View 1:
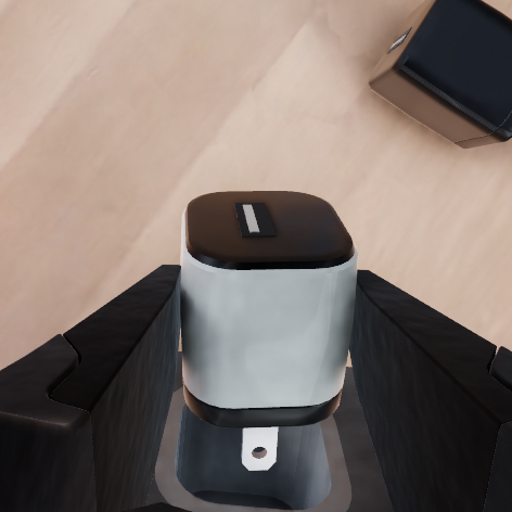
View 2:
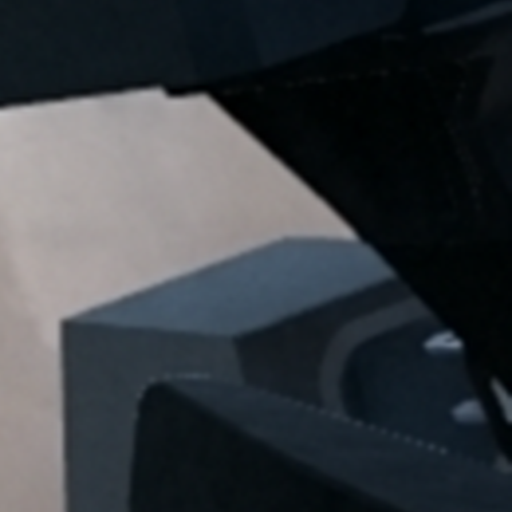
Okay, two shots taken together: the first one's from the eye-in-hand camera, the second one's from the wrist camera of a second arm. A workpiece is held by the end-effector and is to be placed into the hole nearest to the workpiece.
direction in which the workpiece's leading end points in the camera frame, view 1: [-0.02, 0.94, 0.34]
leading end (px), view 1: [253, 441]
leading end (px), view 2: [446, 377]
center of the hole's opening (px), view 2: [421, 413]
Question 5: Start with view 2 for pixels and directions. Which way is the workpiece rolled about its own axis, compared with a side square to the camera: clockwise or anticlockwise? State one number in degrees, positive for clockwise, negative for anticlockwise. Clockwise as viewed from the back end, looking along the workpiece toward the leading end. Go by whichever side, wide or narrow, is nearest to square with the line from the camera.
-23
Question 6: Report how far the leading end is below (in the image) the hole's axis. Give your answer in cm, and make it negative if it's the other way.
-0.7
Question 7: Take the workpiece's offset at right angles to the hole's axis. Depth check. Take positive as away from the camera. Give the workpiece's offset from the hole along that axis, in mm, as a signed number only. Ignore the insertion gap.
-2
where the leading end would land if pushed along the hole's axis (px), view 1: [250, 469]
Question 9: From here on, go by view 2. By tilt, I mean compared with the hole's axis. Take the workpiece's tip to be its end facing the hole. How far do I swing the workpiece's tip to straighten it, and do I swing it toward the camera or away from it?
2°, away from the camera
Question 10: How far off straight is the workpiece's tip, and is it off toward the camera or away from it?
2°, toward the camera
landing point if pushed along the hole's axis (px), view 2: [412, 373]
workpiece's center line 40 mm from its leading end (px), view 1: [263, 265]
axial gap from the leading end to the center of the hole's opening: 0.7 cm
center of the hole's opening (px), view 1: [251, 443]
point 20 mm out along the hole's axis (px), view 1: [262, 363]
